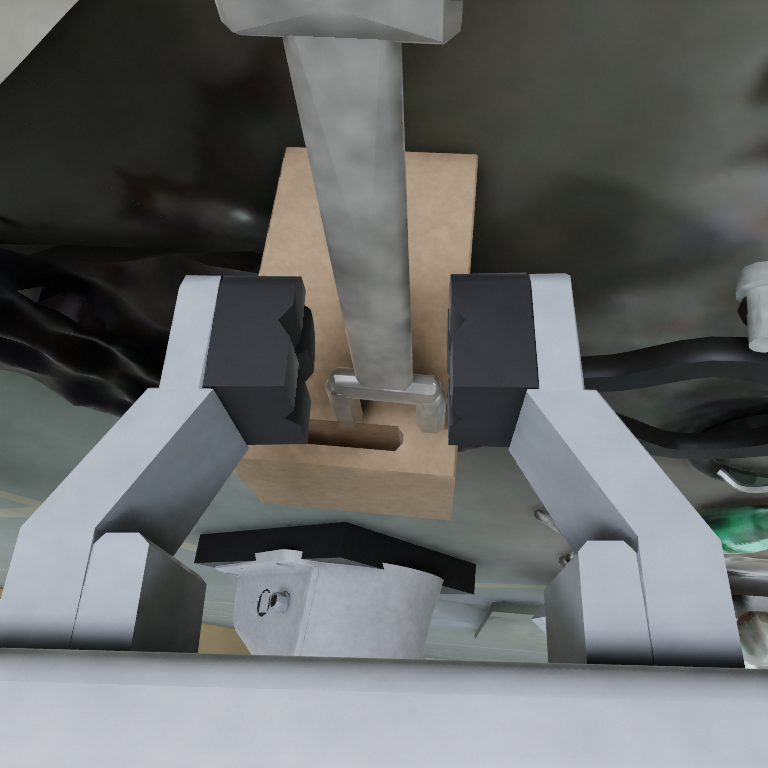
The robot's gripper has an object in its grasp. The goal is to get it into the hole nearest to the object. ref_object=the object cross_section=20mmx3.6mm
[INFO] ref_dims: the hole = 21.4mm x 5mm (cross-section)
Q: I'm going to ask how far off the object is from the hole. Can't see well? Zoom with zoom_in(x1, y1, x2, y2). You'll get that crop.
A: zoom_in(230, 210, 600, 580)
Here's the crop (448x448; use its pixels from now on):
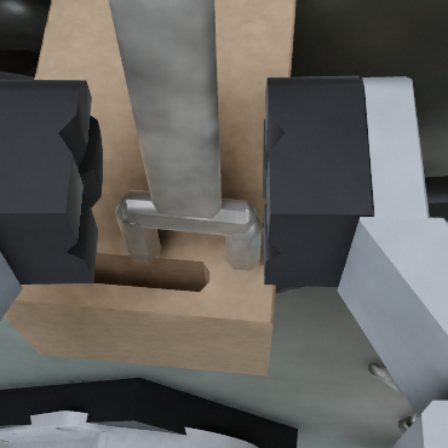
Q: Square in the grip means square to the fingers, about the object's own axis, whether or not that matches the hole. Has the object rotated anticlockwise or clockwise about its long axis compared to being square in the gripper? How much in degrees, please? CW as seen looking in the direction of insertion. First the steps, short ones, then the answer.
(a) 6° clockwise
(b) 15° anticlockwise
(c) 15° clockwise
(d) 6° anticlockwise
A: Across its leading end, its midline runs from (128, 250) to (259, 263)
Square in the fingers, that would run from (127, 256) to (259, 257)
So it's rolled about 6° clockwise
Answer: a
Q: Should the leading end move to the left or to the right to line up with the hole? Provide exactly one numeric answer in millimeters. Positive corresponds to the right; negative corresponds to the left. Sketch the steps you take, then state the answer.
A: Leading end at (193, 256), hole at (141, 271)
Gap along the axis ≈ 3.0 mm
Pushed straight in, it lands at (194, 263)
Its miss has a component of 53.9 px to the right
Scale that way ≈ 6.46 px/mm
Offset = 53.9 / 6.46 = 8.3 mm
Answer: -8.3
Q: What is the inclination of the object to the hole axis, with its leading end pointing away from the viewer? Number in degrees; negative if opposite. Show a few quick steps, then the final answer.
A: Leading end at (193, 256)
50 mm back along its center line: (170, 71)
If it were straight, that would be at (163, 75)
The difference has a component of 3.1 px away from the viewer
At about 8.76 px/mm, that's 3.1 / 8.76 = 0.4 mm
Its rear end leans asin(0.4 / 50) = 0° that way
Answer: 0
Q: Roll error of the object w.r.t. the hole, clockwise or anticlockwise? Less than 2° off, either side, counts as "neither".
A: neither
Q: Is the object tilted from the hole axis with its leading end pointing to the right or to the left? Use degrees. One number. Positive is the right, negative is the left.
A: -1
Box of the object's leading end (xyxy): [129, 239, 259, 273]
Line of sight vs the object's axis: 21°
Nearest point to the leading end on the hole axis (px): (138, 265)
